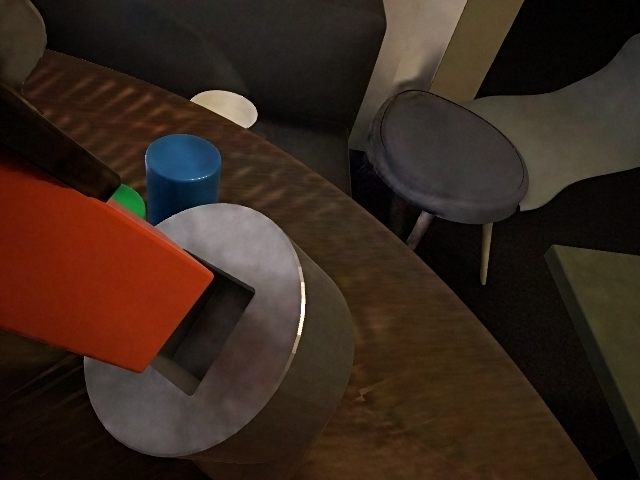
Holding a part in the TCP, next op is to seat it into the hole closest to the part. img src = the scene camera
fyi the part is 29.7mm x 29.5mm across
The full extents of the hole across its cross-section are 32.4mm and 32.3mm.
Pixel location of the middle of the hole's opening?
[185, 316]

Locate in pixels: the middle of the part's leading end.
[151, 297]

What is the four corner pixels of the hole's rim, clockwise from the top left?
[181, 247], [257, 290], [191, 398], [119, 340]

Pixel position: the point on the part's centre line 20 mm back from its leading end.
[90, 266]

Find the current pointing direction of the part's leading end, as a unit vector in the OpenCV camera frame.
[0.43, 0.44, 0.78]

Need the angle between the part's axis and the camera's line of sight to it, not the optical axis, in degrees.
49

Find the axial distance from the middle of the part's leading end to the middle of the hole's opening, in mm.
13.2

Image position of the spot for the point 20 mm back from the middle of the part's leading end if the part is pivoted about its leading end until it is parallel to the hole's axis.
[94, 269]

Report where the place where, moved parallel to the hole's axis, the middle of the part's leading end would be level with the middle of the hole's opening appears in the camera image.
[181, 312]

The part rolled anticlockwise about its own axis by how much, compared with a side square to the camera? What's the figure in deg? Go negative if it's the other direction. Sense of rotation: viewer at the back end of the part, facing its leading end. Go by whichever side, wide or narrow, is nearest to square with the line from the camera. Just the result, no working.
-11

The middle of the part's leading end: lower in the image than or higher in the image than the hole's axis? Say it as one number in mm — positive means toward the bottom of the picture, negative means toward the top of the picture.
-0.6

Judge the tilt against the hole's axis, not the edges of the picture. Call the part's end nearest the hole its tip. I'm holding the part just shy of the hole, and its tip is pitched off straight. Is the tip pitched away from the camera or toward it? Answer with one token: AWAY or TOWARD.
TOWARD

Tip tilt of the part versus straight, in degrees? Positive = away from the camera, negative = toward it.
-5°

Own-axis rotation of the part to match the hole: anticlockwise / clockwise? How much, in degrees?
6° anticlockwise

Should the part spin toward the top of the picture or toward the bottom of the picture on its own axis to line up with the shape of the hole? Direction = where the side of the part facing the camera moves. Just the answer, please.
Up

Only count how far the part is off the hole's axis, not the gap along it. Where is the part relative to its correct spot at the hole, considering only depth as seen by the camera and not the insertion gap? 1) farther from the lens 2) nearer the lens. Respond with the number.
1
